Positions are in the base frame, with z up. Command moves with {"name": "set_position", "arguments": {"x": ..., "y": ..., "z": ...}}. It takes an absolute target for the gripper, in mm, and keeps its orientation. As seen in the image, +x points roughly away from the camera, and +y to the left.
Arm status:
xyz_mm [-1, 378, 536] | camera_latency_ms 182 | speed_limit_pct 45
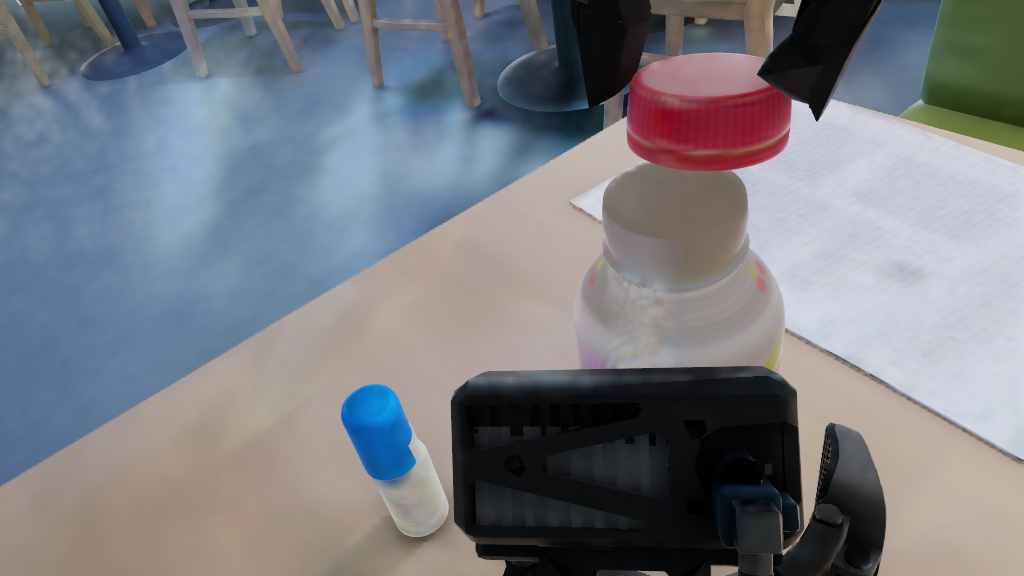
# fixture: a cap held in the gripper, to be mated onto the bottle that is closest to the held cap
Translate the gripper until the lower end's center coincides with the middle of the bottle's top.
{"name": "set_position", "arguments": {"x": -13, "y": 387, "z": 527}}
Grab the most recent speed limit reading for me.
45%
